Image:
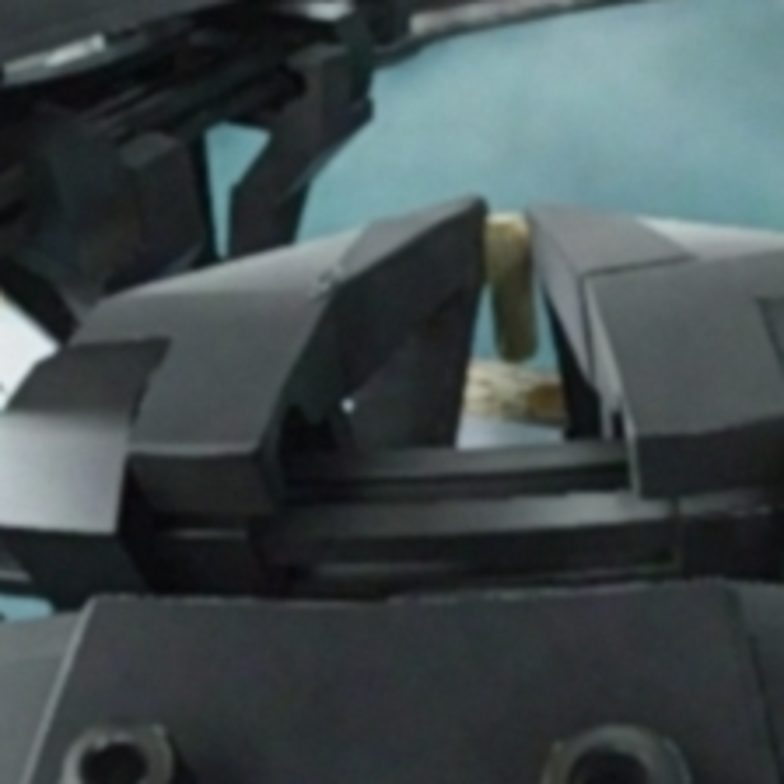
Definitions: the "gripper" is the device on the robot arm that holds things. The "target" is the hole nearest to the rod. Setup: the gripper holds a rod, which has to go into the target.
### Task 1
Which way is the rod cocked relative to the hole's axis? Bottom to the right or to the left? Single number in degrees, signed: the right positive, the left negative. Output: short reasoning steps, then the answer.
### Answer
Bottom at [518, 358]
20 mm back along its center line: [507, 245]
If it were straight, that would be at [499, 259]
The difference has a component of 9.9 px to the right
At about 6.1 px/mm, that's 9.9 / 6.1 = 1.6 mm
Its rear end leans asin(1.6 / 20) = 5° that way, so its bottom points to the left
Final answer: -5
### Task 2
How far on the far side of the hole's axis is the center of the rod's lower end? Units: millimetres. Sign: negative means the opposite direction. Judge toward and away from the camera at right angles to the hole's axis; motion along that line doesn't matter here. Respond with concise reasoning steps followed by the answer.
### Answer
Bottom at [518, 358], hole at [547, 397]
Gap along the axis ≈ 7.1 mm
Pushed straight in, it lands at [524, 390]
Its miss has a component of 10.9 px further from the camera
Scale that way ≈ 3.49 px/mm
Offset = 10.9 / 3.49 = 3.1 mm
Final answer: 3.1
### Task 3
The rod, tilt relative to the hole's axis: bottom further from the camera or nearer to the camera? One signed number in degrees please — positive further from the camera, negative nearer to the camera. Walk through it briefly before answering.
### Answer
If it were straight, the rod would be seen about 54° from end-on
It's seen about 72° from end-on
Its rear end leans 72 - 54 = 18° further from the camera, so its bottom points nearer to the camera
Final answer: -18
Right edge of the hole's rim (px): [570, 393]
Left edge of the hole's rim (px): [524, 401]
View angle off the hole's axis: 52 degrees
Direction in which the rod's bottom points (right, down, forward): [0.09, 0.98, 0.20]
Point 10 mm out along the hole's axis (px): [539, 351]
